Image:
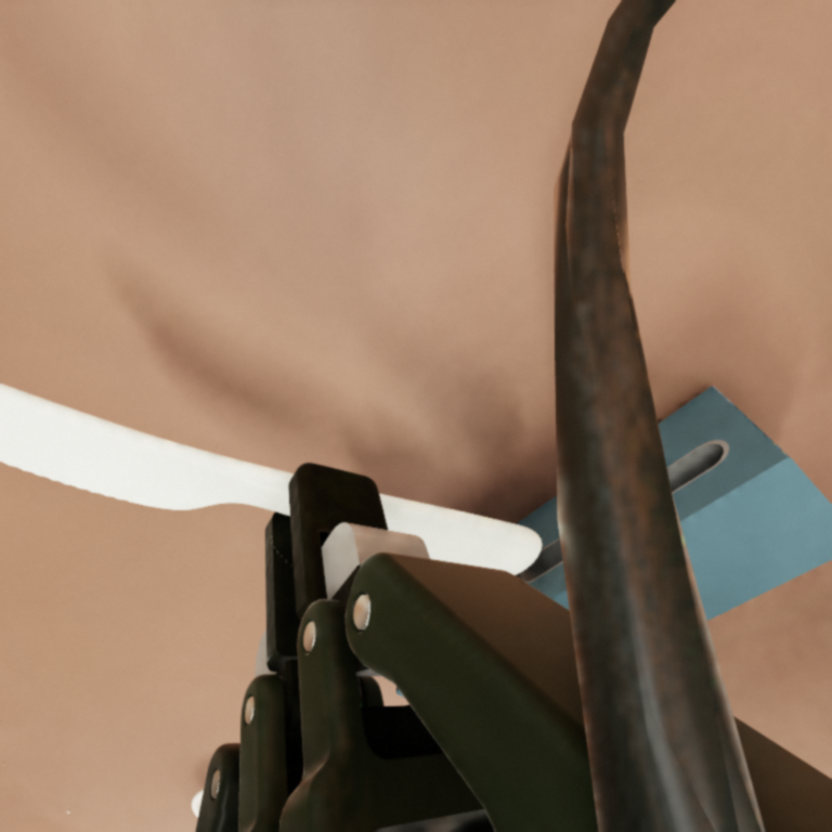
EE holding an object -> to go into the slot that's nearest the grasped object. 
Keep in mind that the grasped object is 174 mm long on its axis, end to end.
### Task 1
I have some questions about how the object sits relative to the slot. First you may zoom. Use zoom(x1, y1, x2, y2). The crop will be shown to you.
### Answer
zoom(310, 390, 610, 690)
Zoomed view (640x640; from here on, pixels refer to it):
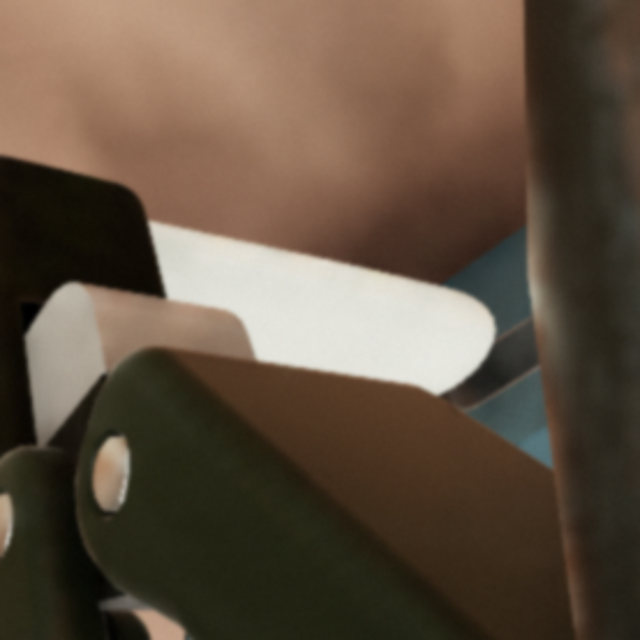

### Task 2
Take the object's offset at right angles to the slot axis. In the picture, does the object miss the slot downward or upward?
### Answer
It misses downward in the picture.

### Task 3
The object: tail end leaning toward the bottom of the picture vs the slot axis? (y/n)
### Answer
yes

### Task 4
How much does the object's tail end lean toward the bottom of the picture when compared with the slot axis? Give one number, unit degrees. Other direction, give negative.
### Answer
16

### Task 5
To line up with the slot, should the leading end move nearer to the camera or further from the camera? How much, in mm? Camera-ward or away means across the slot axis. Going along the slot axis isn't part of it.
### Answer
3.2 mm further

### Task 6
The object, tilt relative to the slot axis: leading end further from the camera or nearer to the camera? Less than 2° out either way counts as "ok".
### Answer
further

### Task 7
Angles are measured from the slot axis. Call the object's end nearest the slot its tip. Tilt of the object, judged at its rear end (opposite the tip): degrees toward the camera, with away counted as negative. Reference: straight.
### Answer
8°
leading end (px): (470,363)
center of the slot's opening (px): (510,357)
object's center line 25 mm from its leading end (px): (343,328)
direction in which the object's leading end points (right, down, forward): [0.83, 0.33, 0.45]
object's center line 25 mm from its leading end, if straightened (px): (356,277)
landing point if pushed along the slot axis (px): (505,389)
